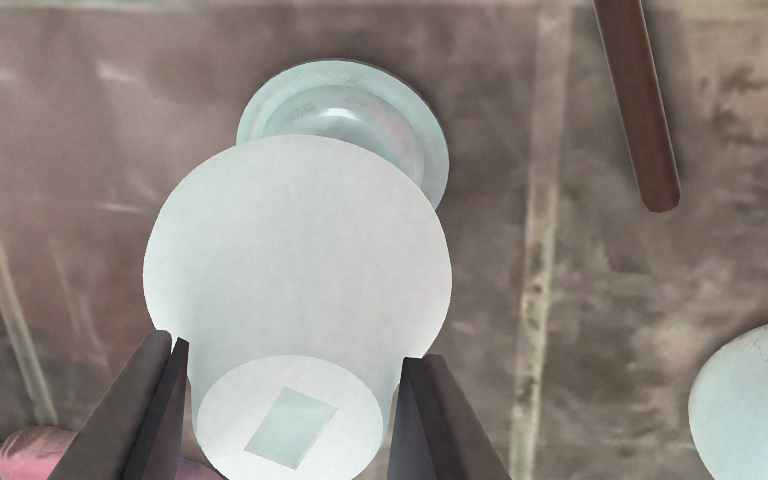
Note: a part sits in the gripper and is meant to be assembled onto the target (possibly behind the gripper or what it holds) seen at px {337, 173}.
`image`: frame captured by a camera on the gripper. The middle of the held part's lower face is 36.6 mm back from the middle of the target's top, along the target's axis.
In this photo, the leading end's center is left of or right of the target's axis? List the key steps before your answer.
Leading end at (300, 267), target at (337, 173)
Gap along the axis ≈ 36.6 mm
Pushed straight on, it lands at (333, 175)
Its miss has a component of 2.6 px left
Scale that way ≈ 4.35 px/mm
Offset = 2.6 / 4.35 = 0.6 mm
Final answer: left
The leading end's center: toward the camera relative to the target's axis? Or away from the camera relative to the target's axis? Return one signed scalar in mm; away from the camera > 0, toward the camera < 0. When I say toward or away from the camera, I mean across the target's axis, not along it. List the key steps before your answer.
Leading end at (300, 267), target at (337, 173)
Gap along the axis ≈ 36.6 mm
Pushed straight on, it lands at (333, 175)
Its miss has a component of 3.3 px away from the camera
Scale that way ≈ 3.71 px/mm
Offset = 3.3 / 3.71 = 0.9 mm
Final answer: 0.9
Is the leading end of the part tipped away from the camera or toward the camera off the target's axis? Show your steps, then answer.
Leading end at (300, 267)
30 mm back along its center line: (294, 360)
If it were straight, that would be at (263, 369)
The difference has a component of 16.4 px toward the camera
At about 4.33 px/mm, that's 16.4 / 4.33 = 3.8 mm
Its rear end leans asin(3.8 / 30) = 7° that way, so its leading end points away from the camera
Final answer: away
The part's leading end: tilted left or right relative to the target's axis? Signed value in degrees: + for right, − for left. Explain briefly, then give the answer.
Leading end at (300, 267)
30 mm back along its center line: (294, 360)
If it were straight, that would be at (263, 369)
The difference has a component of 26.3 px right
At about 5.95 px/mm, that's 26.3 / 5.95 = 4.4 mm
Its rear end leans asin(4.4 / 30) = 8° that way, so its leading end points left
Final answer: -8
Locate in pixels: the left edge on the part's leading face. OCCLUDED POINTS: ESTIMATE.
(154, 227)
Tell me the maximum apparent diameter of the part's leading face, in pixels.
294 px
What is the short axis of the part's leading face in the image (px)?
250 px
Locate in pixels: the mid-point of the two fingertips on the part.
(292, 408)
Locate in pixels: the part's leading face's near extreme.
(343, 137)
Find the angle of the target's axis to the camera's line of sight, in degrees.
31 degrees
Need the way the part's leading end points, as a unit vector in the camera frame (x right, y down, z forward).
[-0.05, -0.50, 0.87]
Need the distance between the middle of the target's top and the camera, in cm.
20.6 cm
